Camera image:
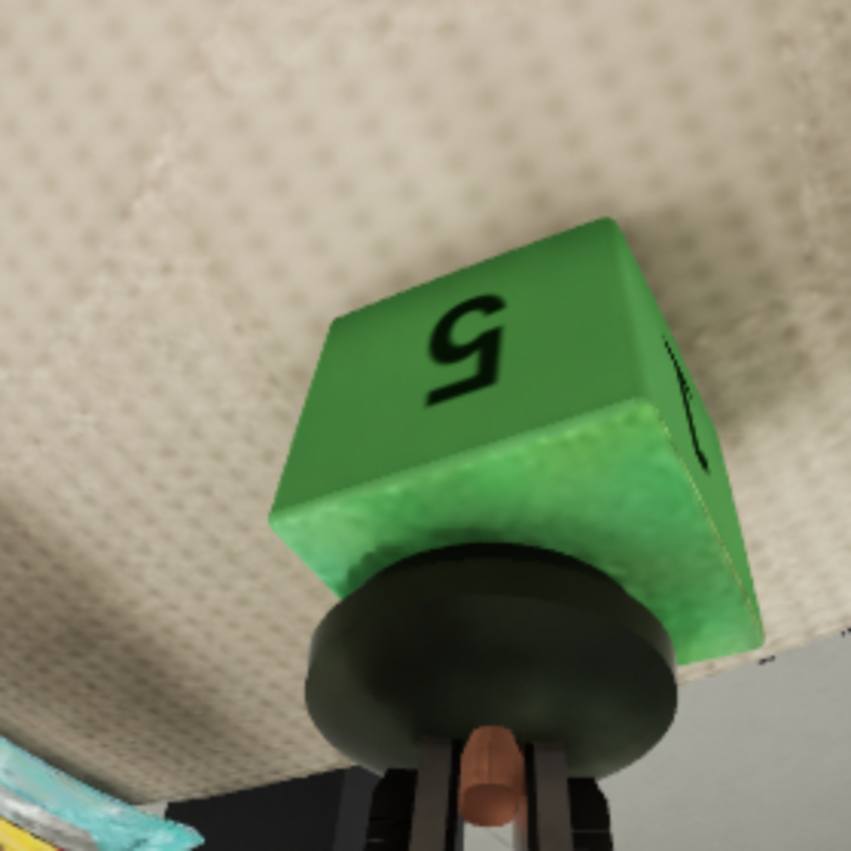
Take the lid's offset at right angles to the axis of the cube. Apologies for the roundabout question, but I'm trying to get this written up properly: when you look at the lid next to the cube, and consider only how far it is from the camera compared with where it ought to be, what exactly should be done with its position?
Move it closer to the camera
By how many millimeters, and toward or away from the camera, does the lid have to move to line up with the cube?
12.9 mm toward the camera.
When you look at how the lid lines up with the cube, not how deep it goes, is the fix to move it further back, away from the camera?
No
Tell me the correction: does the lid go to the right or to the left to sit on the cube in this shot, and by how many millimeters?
To the right, 7.3 millimeters
